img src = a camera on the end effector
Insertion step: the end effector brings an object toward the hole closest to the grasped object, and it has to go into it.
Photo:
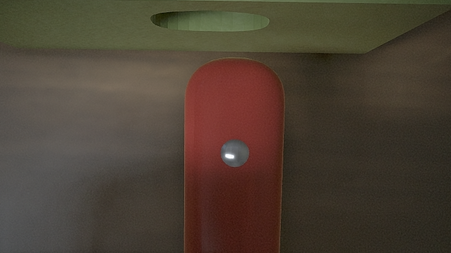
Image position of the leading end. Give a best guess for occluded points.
(235, 59)
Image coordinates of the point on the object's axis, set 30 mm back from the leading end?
(231, 240)
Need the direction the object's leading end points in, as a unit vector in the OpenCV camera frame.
[0.02, -1.00, 0.08]
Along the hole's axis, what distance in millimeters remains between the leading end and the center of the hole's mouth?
6.3 mm
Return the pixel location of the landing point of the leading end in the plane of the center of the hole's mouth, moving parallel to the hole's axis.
(236, 22)
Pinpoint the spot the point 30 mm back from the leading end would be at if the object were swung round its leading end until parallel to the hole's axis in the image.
(232, 237)
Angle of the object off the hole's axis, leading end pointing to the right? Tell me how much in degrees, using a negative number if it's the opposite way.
0
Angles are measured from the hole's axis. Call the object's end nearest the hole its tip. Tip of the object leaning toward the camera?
No
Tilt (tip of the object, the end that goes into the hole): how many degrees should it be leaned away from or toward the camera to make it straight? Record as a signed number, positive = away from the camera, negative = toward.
-4°
